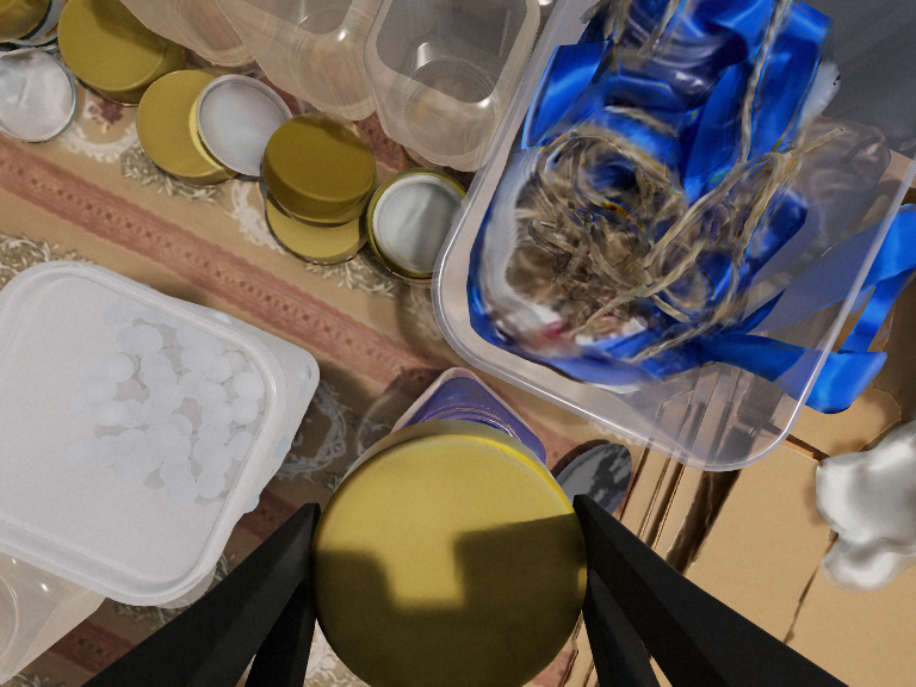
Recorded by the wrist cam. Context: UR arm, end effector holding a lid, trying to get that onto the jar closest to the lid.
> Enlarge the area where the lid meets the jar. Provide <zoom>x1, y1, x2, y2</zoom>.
<zoom>300, 257, 730, 687</zoom>
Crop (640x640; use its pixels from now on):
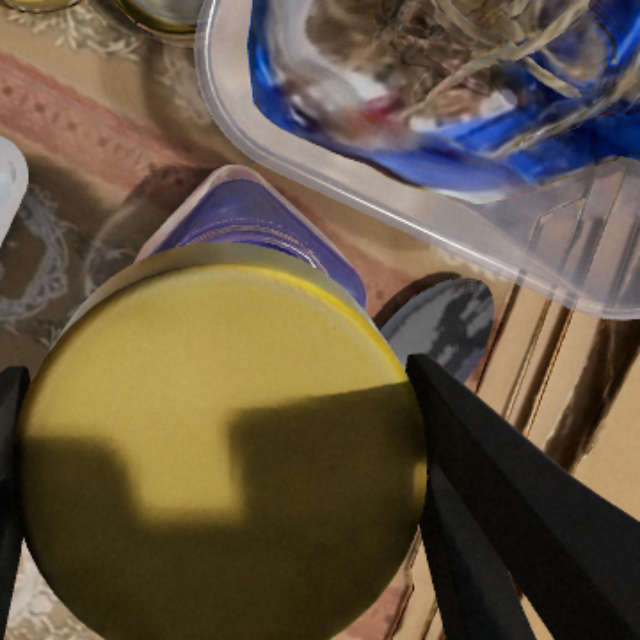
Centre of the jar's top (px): x=245, y=328
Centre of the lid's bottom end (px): x=220, y=420
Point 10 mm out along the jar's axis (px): x=247, y=340
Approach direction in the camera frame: [-0.03, -0.03, 1.00]
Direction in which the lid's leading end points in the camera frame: [-0.02, -0.04, 1.00]
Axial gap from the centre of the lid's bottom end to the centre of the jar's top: 78 mm
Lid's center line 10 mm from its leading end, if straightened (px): x=221, y=451
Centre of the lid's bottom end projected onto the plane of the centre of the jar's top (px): x=218, y=291
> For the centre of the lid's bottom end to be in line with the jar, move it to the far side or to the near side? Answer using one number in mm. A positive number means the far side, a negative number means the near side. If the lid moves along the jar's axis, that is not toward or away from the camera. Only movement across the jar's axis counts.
11
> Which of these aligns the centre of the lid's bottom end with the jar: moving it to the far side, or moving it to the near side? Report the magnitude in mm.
11 mm to the far side
